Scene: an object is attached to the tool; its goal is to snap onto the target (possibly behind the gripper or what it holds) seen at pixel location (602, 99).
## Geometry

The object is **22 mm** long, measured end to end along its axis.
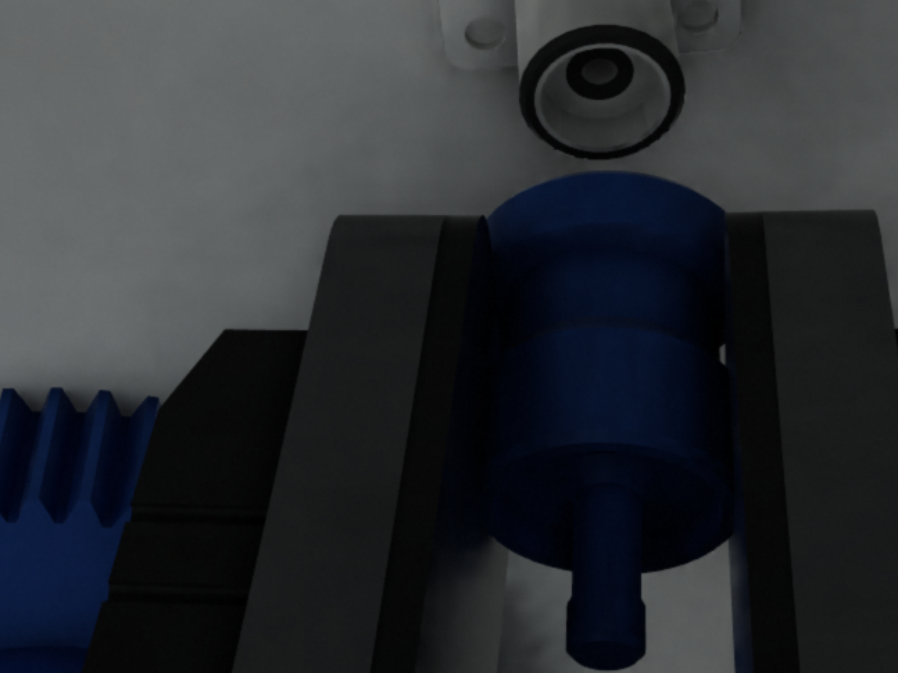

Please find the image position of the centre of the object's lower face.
x=610, y=251
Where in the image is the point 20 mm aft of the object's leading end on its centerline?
x=606, y=621
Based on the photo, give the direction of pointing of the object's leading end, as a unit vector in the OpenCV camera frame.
[0.06, -0.74, 0.67]
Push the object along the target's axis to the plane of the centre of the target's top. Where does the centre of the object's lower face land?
x=604, y=186
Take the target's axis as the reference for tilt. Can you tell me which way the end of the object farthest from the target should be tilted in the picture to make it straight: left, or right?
Right
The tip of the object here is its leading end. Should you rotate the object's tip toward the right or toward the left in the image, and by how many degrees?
Toward the left, 5.2°
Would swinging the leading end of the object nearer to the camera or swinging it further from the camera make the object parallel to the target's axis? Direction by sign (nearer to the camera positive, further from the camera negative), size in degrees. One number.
-11.6
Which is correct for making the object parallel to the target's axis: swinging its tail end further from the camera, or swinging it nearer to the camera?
Nearer
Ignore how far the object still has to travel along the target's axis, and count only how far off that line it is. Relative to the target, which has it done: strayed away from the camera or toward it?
away
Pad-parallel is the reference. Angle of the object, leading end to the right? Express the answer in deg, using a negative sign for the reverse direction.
-0.3
